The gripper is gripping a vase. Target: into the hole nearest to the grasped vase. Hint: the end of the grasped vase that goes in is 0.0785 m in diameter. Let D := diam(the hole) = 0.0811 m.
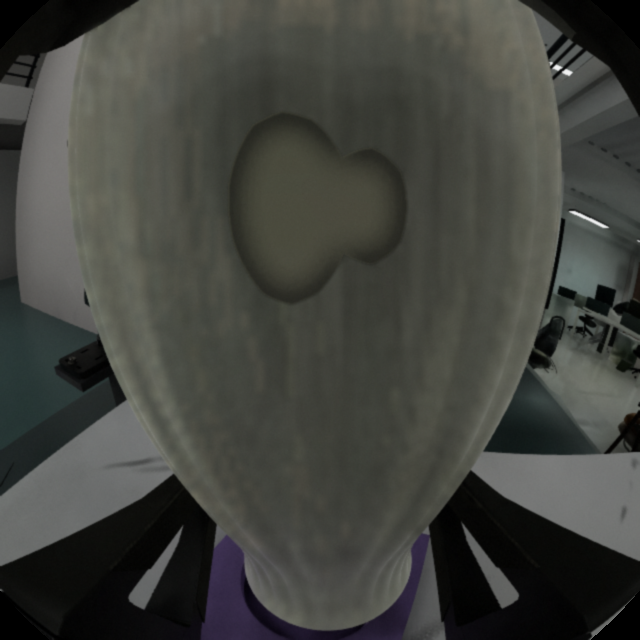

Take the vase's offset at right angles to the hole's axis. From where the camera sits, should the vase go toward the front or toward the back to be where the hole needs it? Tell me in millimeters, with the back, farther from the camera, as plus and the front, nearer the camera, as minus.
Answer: -1.3 mm

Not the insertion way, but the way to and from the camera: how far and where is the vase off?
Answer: 1.3 mm too far from the camera

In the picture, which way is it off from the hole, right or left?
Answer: right

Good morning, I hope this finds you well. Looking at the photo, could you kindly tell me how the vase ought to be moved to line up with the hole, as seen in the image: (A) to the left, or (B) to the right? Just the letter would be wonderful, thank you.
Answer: A

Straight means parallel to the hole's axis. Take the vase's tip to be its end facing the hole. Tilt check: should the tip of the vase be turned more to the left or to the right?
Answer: left

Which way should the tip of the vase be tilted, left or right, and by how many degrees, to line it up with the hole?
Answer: Left, 7.0 degrees
